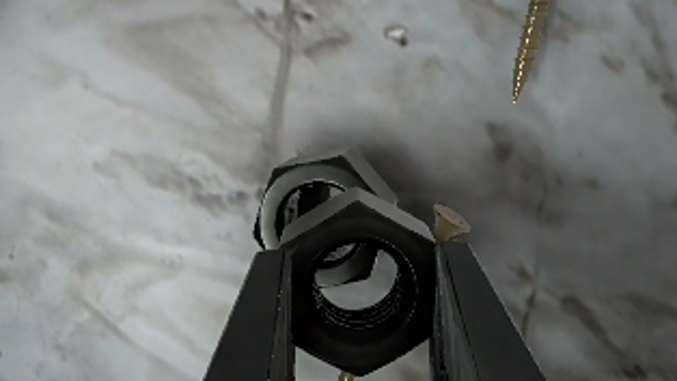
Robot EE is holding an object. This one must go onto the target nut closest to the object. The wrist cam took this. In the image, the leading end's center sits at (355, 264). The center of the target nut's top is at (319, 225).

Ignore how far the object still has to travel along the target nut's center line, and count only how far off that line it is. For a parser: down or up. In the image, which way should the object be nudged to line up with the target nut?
up

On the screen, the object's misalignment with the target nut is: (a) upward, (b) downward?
(b) downward

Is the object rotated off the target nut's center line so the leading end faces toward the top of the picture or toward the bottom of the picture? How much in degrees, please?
up, 0.4°

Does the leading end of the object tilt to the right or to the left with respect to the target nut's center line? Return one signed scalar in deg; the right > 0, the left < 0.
-10.2

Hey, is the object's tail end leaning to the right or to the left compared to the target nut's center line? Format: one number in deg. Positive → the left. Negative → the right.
-10.2

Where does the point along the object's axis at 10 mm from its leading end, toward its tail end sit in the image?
(358, 288)

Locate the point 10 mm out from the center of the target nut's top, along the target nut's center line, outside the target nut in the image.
(305, 242)

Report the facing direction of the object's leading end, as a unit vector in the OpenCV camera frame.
[-0.02, -0.08, 1.00]

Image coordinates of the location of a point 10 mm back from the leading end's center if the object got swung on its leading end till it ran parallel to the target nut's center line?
(344, 287)

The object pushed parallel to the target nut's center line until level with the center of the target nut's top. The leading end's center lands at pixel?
(364, 246)
